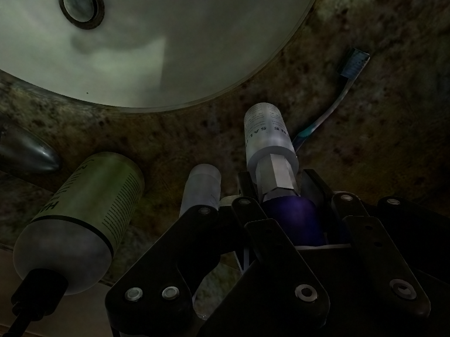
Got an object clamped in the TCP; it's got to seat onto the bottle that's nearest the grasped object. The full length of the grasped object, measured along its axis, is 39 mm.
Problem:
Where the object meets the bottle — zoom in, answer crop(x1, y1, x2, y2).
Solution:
crop(230, 160, 330, 260)
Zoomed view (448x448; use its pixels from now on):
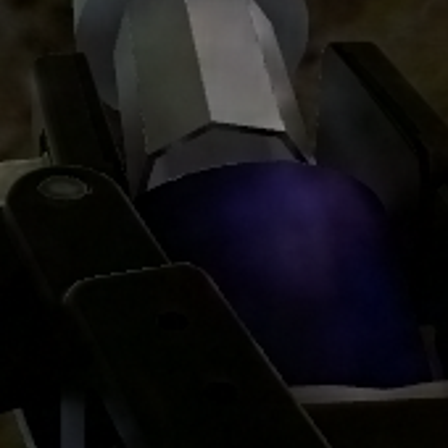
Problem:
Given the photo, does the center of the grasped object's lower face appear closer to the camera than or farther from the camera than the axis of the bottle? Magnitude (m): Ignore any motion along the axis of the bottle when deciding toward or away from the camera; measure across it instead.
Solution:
0.002 m farther
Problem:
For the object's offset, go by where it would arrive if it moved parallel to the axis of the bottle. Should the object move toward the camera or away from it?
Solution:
toward
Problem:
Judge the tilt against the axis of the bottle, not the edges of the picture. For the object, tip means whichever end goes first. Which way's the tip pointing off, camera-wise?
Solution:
Toward the camera.
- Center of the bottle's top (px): (225, 194)
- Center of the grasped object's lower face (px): (239, 242)
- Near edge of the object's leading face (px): (221, 162)
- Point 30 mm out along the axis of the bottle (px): (265, 378)
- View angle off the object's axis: 59 degrees
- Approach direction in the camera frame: [0.03, -0.55, 0.84]
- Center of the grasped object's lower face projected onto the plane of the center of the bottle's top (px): (231, 206)
